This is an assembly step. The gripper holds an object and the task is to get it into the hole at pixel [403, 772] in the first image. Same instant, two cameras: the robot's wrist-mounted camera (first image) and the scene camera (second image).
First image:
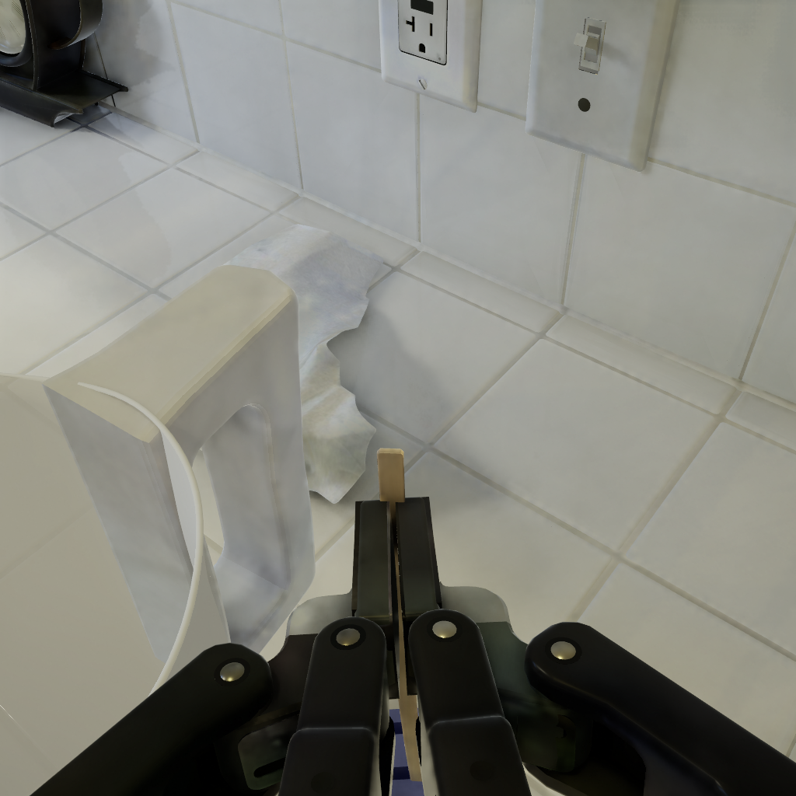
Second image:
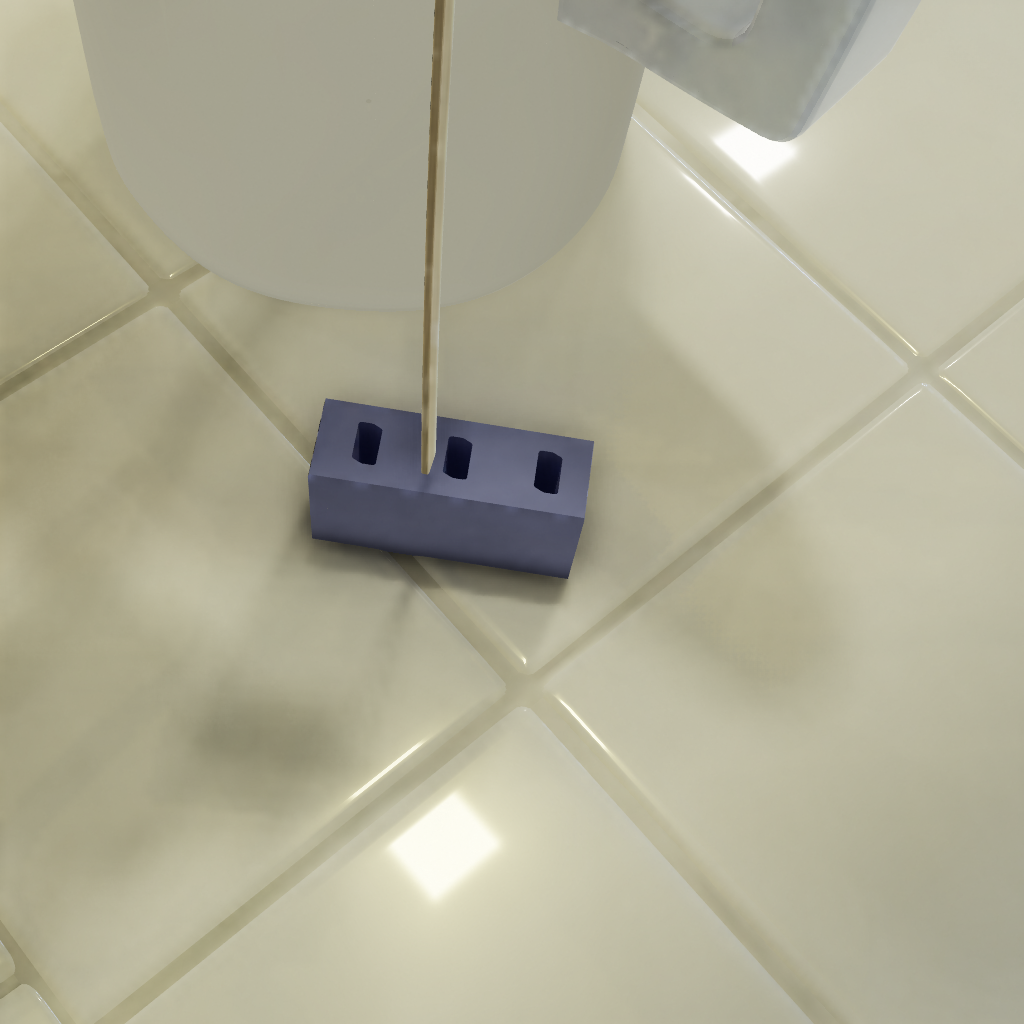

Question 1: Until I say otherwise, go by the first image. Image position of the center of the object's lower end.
(417, 779)
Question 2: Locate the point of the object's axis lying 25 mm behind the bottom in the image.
(415, 751)
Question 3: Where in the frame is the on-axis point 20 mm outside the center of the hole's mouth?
(401, 750)
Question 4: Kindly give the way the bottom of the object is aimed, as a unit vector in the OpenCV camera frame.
[0.05, 0.69, 0.72]
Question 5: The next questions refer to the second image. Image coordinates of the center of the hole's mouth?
(457, 457)
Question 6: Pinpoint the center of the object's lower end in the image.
(428, 462)
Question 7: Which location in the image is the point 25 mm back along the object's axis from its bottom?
(432, 384)
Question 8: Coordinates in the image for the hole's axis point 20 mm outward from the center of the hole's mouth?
(464, 399)
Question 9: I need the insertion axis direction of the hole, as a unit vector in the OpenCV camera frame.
[-0.08, 0.45, 0.89]
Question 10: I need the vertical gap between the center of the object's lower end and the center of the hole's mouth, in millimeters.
6
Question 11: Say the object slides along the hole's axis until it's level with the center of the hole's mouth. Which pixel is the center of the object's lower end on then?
(427, 478)
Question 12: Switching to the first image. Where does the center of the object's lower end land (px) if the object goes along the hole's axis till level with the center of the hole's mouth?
(418, 785)
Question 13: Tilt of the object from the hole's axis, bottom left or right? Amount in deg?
1° right
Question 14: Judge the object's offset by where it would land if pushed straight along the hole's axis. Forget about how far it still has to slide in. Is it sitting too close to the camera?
Yes
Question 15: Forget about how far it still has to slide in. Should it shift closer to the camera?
No
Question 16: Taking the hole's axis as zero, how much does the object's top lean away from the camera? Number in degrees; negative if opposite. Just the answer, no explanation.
-1
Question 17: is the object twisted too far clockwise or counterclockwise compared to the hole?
clockwise
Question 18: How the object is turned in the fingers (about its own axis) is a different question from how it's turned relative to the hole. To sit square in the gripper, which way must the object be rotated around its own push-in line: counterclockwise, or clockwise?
It must be rotated counterclockwise, by 7 degrees.
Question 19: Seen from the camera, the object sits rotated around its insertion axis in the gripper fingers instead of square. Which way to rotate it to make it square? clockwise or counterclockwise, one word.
counterclockwise
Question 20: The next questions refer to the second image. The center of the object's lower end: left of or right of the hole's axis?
left
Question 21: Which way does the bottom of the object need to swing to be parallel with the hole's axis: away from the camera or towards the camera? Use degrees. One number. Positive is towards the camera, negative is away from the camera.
-1
